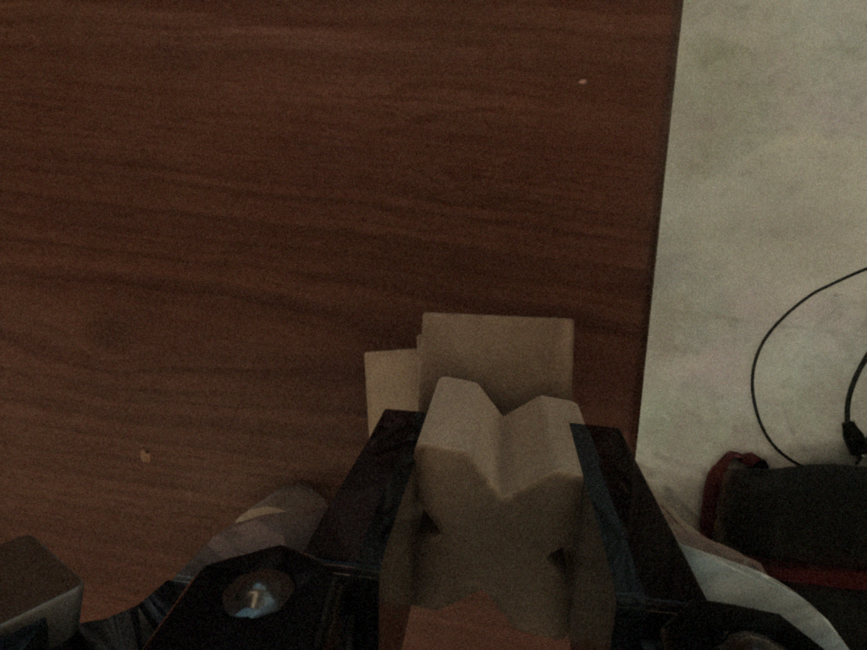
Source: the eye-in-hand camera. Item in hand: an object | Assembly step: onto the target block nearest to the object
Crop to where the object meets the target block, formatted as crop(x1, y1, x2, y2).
crop(220, 200, 670, 650)
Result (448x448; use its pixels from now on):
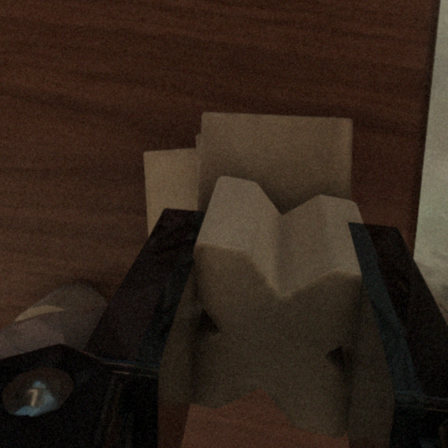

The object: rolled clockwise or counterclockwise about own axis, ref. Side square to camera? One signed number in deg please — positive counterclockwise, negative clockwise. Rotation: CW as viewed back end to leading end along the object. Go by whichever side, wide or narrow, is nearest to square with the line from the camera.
-9

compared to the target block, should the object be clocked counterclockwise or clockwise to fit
counterclockwise

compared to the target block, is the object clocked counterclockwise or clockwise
clockwise

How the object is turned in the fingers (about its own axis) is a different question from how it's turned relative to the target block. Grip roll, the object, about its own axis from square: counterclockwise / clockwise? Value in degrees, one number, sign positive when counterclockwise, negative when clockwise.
-7

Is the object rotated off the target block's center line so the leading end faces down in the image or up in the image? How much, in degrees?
Up, 17°

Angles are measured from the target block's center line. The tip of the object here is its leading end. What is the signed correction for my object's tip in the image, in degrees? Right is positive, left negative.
-4°

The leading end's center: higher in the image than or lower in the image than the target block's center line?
Lower

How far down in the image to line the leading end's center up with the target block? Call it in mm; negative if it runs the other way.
-10
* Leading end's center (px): [274, 250]
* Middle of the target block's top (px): [273, 189]
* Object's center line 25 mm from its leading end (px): [271, 344]
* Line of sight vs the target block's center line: 5°
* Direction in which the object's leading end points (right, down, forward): [0.13, -0.24, 0.96]

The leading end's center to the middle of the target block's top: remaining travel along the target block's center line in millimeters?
Hard to tell when looking along the axis: about 0 to 10 mm. A look from the side would help.
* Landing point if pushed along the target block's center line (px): [271, 242]
